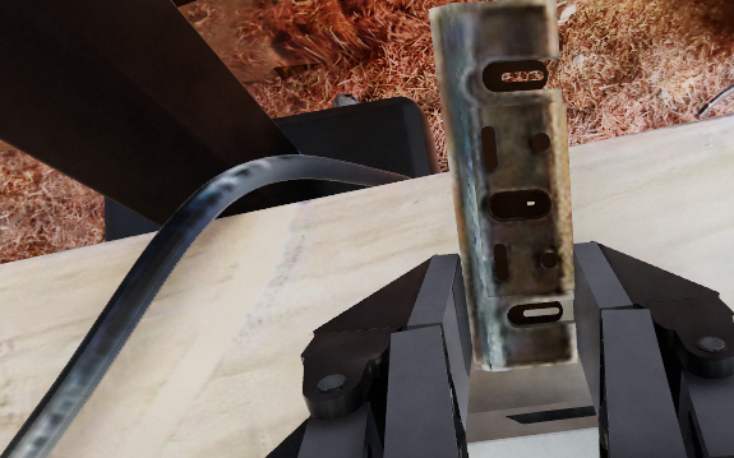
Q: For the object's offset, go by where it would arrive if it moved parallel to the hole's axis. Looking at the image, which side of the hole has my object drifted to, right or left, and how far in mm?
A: Left, 7 mm

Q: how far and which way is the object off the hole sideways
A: 7 mm left

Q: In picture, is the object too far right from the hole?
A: No

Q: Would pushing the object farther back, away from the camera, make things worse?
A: No
